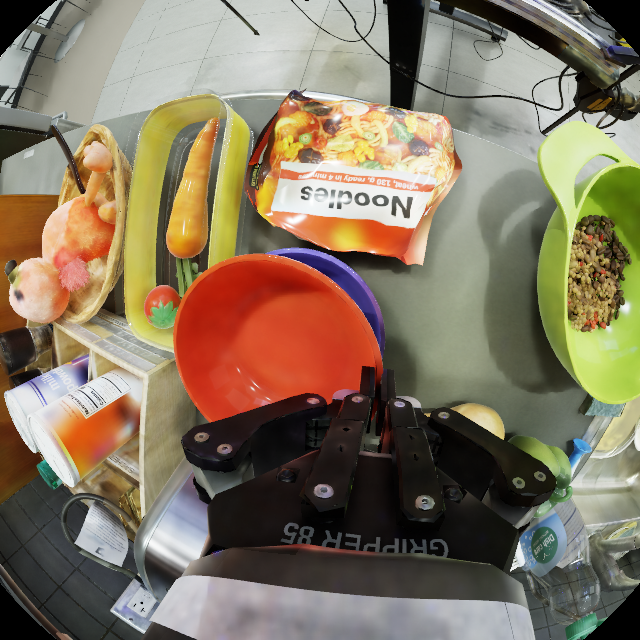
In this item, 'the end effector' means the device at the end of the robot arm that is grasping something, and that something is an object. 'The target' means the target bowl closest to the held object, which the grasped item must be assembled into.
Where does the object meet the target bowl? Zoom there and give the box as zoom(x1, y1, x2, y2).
zoom(140, 190, 430, 480)
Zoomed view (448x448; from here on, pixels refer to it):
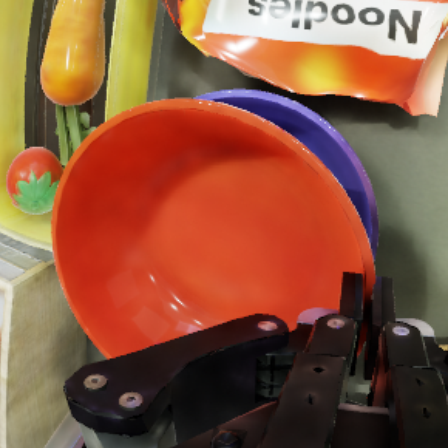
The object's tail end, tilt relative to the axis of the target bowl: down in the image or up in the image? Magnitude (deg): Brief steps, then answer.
Leading end at (230, 239)
30 mm back along its center line: (206, 265)
If it were straight, that would be at (208, 262)
The difference has a component of 2.9 px down in the image
At about 2.2 px/mm, that's 2.9 / 2.2 = 1.3 mm
Its tail end leans asin(1.3 / 30) = 2° that way, so its leading end points up in the image
Answer: down, 2°
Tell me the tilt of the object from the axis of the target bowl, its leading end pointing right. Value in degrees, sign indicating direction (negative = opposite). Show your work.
Leading end at (230, 239)
30 mm back along its center line: (206, 265)
If it were straight, that would be at (208, 262)
The difference has a component of 1.5 px left
At about 2.22 px/mm, that's 1.5 / 2.22 = 0.7 mm
Its tail end leans asin(0.7 / 30) = 1° that way, so its leading end points right
Answer: 1
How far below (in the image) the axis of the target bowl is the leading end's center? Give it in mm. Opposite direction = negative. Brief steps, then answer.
Leading end at (230, 239), target bowl at (239, 229)
Gap along the axis ≈ 15.5 mm
Pushed straight in, it lands at (239, 229)
Its miss has a component of 0.7 px down in the image
Scale that way ≈ 1.86 px/mm
Offset = 0.7 / 1.86 = 0.4 mm
Answer: 0.4
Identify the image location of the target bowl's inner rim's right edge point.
(372, 238)
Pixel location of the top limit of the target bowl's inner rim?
(236, 95)
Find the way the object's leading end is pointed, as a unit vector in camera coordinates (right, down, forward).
[0.24, -0.29, 0.93]
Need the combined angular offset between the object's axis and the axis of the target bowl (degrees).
3°
